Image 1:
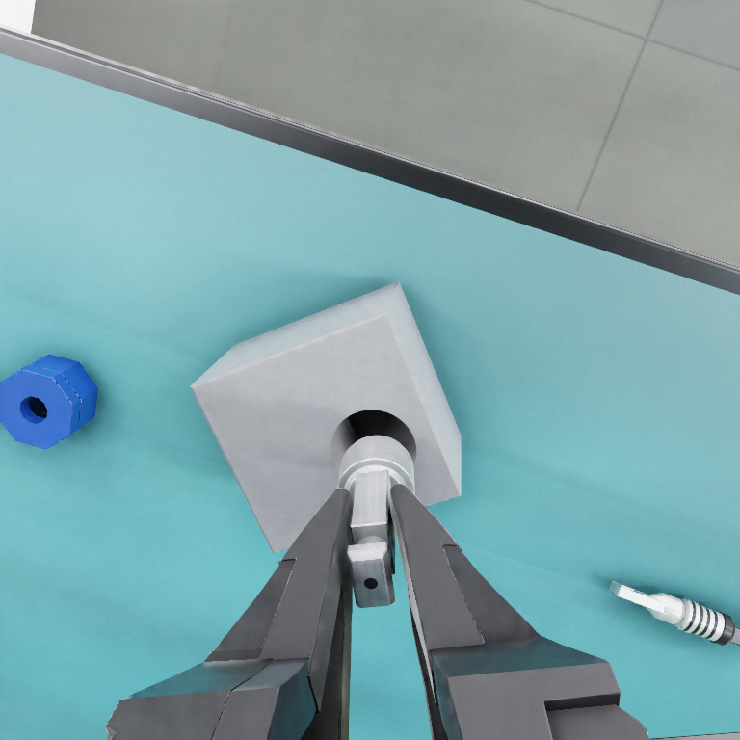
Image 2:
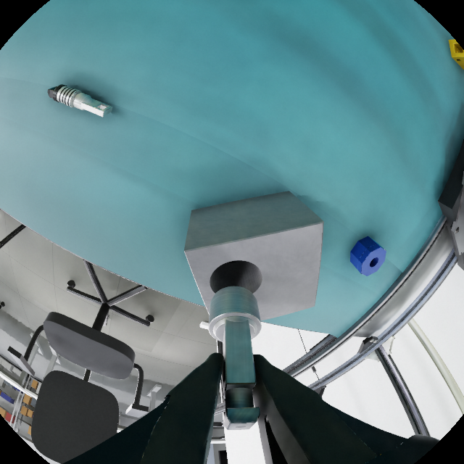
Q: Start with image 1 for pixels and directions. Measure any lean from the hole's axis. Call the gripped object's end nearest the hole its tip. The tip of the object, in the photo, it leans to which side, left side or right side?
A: left
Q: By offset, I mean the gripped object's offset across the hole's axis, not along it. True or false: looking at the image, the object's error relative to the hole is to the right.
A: True
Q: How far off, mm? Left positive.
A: -2 mm
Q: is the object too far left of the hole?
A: no
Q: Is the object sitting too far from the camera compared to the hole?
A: No
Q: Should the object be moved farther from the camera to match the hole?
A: Yes
